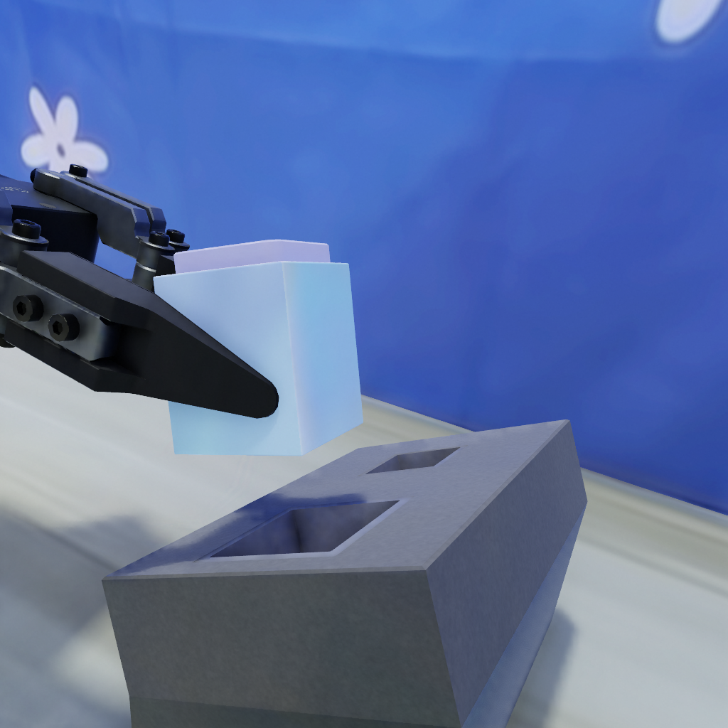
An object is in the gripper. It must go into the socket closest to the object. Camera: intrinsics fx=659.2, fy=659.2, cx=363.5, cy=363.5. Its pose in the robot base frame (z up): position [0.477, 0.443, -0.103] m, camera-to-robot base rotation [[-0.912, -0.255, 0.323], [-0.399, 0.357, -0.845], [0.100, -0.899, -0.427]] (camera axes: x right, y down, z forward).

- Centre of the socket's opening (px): (308, 527)
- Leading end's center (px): (274, 438)
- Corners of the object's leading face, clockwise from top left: (173, 454), (252, 424), (364, 423), (302, 456)
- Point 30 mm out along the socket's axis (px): (279, 402)
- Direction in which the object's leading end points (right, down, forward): [0.09, 0.99, 0.10]
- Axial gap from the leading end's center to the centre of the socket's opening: 22.6 mm
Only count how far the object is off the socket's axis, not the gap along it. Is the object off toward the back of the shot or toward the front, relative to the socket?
Toward the front
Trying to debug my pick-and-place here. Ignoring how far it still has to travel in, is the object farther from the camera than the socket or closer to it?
Closer
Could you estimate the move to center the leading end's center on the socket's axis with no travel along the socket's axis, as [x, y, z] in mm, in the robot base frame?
[-1.4, -3.6, -0.3]
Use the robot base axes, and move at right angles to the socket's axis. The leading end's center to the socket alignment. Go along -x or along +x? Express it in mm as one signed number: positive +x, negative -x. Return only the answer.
-1.4
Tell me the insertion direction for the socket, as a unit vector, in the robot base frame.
[-0.44, 0.24, -0.87]
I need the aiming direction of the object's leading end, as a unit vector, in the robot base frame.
[-0.30, 0.23, -0.92]
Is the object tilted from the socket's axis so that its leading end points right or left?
Left
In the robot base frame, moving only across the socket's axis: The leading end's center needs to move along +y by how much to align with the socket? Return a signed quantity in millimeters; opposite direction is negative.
-3.6
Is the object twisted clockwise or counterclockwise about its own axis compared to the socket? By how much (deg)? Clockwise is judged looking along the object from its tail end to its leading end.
Counterclockwise, 5.4 degrees
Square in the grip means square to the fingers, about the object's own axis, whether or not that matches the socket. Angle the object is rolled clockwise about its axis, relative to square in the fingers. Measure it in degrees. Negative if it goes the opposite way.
0.7
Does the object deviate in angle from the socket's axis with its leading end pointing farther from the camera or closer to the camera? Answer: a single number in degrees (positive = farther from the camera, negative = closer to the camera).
5.3
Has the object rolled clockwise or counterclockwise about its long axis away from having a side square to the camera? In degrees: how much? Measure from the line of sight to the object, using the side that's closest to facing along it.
Clockwise, 31.7 degrees
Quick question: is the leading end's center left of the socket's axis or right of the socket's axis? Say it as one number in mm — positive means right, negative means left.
-3.1
